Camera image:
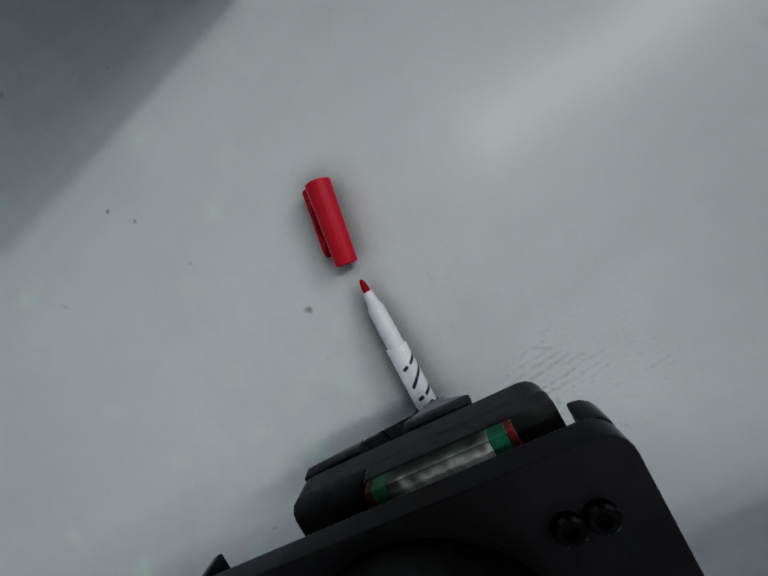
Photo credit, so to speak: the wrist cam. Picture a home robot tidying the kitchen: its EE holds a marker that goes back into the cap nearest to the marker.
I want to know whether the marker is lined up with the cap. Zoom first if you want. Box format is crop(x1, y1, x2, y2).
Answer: crop(300, 230, 420, 350)
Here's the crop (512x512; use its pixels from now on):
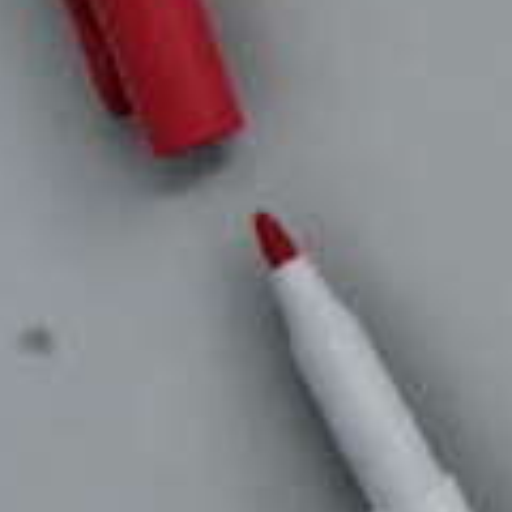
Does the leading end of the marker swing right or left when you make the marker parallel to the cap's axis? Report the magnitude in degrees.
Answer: 8° right
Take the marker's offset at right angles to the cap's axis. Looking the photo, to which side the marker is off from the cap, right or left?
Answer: Right
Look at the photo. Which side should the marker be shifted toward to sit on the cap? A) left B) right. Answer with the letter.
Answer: A
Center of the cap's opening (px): (200, 144)
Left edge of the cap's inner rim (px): (159, 159)
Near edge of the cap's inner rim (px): (199, 143)
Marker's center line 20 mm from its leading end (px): (343, 371)
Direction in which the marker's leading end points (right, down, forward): [-0.47, -0.88, 0.05]
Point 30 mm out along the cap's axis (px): (293, 400)
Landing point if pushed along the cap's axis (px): (230, 134)
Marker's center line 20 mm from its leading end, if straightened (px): (319, 380)
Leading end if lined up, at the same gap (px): (228, 222)
